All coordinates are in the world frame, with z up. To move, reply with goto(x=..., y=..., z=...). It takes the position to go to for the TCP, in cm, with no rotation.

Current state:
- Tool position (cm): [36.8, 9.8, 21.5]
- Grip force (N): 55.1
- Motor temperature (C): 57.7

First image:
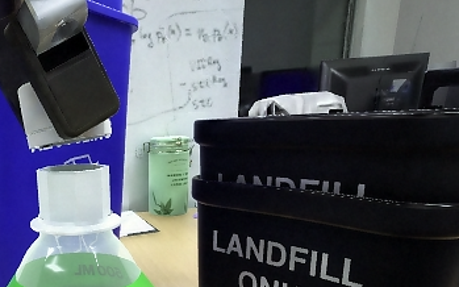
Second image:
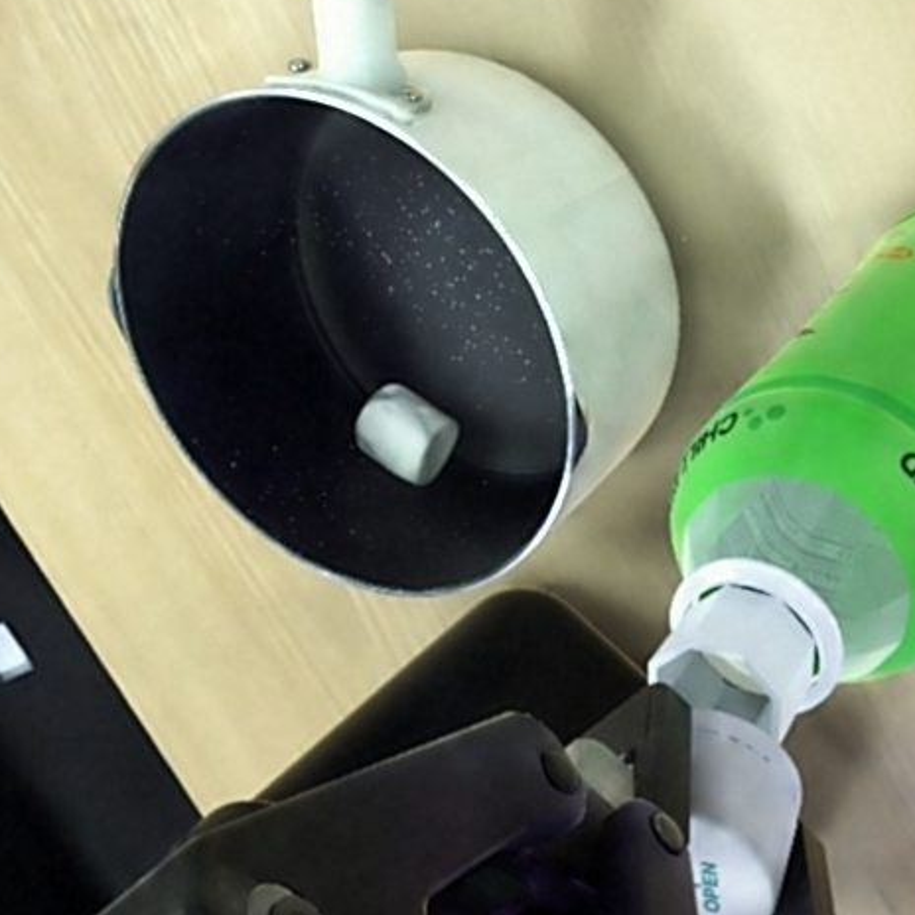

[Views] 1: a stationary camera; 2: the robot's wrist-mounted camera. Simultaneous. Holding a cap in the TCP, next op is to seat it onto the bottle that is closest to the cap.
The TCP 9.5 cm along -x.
goto(x=27.3, y=9.8, z=21.5)
